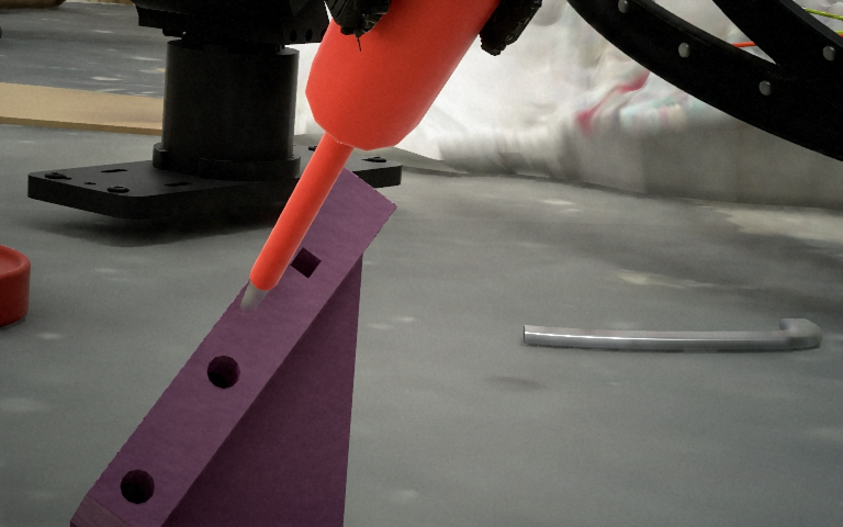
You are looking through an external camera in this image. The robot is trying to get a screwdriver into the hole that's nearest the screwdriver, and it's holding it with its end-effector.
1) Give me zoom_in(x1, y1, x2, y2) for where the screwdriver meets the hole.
zoom_in(130, 260, 360, 490)
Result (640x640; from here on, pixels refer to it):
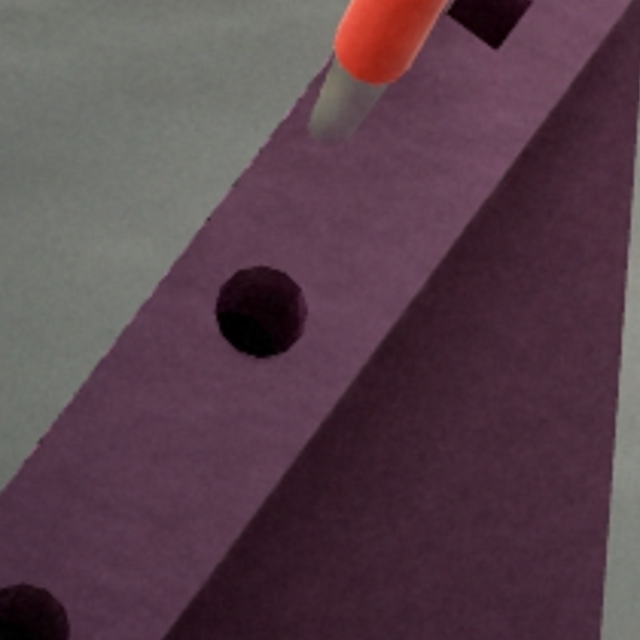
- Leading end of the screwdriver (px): (329, 127)
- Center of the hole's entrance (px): (261, 311)
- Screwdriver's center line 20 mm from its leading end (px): (391, 14)
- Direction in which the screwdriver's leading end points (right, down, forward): [-0.29, 0.43, 0.86]
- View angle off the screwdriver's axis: 28°
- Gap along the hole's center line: 17 mm
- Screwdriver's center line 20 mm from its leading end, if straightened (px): (378, 56)
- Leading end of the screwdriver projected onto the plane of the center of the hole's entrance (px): (292, 183)
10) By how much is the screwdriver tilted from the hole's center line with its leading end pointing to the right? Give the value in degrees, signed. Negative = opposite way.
-3
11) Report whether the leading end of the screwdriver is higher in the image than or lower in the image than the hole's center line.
Higher
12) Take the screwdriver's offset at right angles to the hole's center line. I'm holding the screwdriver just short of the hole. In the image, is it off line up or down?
up
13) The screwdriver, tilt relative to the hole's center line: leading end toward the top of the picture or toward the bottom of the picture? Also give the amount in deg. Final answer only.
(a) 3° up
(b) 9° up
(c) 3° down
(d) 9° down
d
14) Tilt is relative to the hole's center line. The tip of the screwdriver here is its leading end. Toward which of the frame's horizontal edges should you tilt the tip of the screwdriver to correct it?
Toward the top edge
